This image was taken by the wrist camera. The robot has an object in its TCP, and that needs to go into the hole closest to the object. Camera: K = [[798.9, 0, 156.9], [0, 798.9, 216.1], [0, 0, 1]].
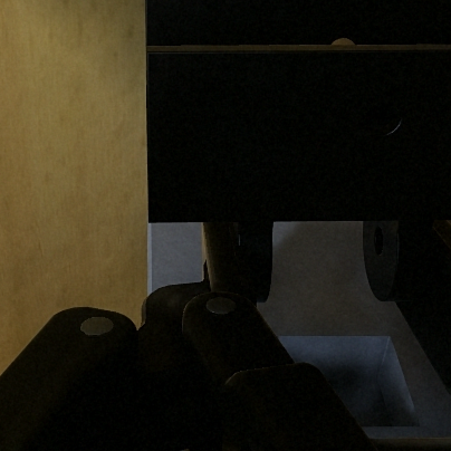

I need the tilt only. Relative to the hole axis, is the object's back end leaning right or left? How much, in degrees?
2° left
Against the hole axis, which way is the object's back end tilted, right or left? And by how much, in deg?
2° left
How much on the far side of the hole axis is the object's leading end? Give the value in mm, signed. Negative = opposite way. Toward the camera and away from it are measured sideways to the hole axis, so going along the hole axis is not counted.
7.4
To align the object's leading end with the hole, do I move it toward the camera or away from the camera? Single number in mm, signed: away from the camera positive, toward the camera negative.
-7.4
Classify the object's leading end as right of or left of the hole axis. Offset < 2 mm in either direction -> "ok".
Left
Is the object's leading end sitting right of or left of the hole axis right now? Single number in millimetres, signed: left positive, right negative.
4.2
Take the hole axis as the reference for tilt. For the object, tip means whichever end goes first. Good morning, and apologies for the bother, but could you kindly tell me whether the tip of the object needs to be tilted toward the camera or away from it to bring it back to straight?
Away
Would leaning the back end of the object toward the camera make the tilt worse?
No
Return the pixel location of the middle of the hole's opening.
(318, 378)
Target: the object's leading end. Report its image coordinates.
(314, 289)
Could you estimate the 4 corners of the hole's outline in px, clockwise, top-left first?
(226, 335), (390, 336), (421, 426), (237, 426)
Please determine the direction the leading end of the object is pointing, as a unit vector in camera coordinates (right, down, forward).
[0.00, 0.85, 0.52]
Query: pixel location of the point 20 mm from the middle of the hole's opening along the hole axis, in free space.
(332, 310)
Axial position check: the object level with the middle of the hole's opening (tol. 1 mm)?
No
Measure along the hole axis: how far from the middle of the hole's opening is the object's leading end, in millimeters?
17.9 mm
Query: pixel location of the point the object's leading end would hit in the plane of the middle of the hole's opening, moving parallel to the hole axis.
(304, 349)
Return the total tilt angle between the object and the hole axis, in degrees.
6
